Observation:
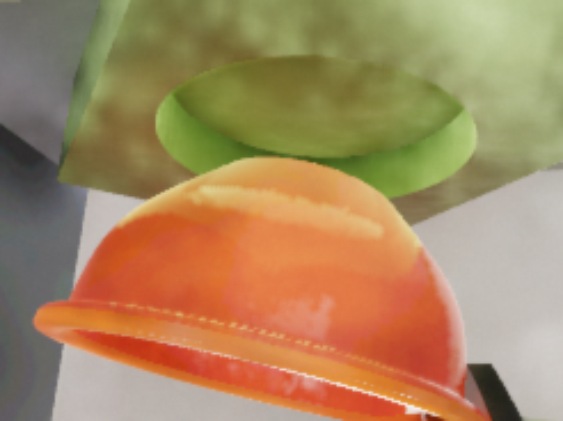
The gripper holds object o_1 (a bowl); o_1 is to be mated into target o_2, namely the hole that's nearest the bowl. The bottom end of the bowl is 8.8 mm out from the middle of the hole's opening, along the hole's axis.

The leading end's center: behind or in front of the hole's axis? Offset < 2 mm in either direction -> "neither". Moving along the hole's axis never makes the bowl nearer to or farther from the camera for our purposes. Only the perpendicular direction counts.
behind

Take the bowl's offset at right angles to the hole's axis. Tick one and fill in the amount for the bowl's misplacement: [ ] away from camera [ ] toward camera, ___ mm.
Away from camera, 15 mm

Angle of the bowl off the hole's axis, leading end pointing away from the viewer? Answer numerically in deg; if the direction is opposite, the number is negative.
1.3

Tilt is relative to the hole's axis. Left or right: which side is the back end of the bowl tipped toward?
Left

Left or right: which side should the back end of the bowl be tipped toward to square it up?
Right
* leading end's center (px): (308, 200)
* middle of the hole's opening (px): (316, 147)
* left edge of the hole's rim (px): (159, 139)
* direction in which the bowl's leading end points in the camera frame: [0.22, -0.92, 0.32]
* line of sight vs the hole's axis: 63.9°
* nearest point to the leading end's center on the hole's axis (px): (315, 179)
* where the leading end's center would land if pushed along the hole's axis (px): (309, 170)
